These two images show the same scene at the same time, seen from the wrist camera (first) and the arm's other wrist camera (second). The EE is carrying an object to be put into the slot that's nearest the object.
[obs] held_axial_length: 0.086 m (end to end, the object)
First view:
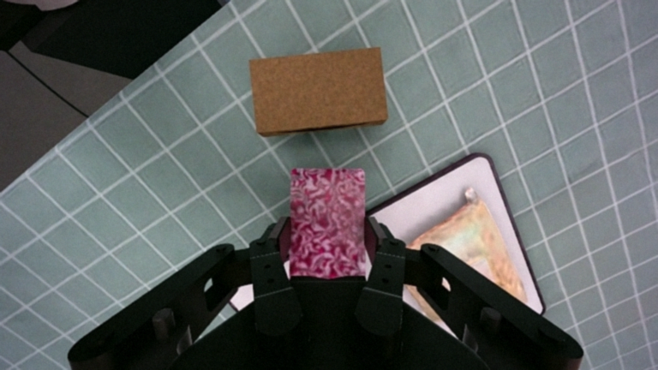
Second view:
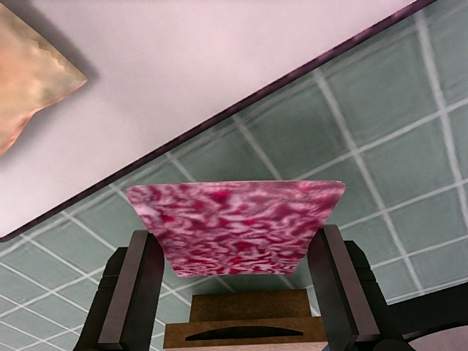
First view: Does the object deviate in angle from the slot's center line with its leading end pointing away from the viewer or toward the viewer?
away
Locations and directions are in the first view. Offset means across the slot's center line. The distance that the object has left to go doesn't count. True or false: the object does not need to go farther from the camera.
True
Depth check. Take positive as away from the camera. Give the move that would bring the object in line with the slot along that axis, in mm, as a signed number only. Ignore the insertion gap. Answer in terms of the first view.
-21.4
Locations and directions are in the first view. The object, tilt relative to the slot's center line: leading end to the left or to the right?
right
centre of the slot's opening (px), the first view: (323, 128)
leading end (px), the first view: (327, 168)
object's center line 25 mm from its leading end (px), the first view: (327, 201)
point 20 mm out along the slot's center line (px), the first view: (326, 158)
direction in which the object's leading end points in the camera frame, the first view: [0.00, -1.00, 0.09]
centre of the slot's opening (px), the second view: (243, 332)
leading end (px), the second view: (235, 274)
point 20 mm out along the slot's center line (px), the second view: (239, 324)
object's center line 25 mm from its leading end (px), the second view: (235, 259)
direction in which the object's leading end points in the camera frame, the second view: [0.00, 0.55, 0.83]
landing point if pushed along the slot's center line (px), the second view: (240, 289)
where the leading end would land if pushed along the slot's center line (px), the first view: (324, 136)
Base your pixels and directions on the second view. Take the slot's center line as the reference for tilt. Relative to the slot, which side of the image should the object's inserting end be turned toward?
Right
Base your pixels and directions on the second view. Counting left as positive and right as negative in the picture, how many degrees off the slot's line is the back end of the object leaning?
-6.5°
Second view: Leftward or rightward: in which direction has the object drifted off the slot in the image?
Leftward
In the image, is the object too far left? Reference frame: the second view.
Yes
